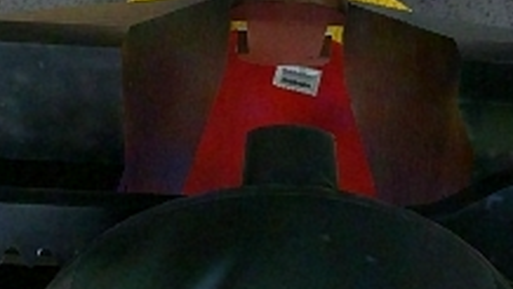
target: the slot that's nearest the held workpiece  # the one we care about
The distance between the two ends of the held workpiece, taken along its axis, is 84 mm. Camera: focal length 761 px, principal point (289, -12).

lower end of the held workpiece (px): (282, 63)
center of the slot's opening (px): (297, 77)
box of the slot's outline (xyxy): [276, 64, 317, 91]
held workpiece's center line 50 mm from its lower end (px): (286, 23)
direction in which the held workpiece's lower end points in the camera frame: [-0.03, 0.29, 0.96]
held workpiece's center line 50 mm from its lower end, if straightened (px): (288, 25)
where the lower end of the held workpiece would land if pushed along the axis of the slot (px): (281, 66)
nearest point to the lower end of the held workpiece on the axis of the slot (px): (297, 75)
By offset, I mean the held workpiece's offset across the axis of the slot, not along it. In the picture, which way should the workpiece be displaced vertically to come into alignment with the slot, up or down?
Down
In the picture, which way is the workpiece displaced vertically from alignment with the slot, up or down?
Up
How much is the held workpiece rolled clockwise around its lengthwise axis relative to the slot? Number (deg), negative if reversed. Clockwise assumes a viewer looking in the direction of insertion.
-12
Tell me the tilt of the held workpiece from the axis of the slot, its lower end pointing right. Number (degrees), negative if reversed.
1
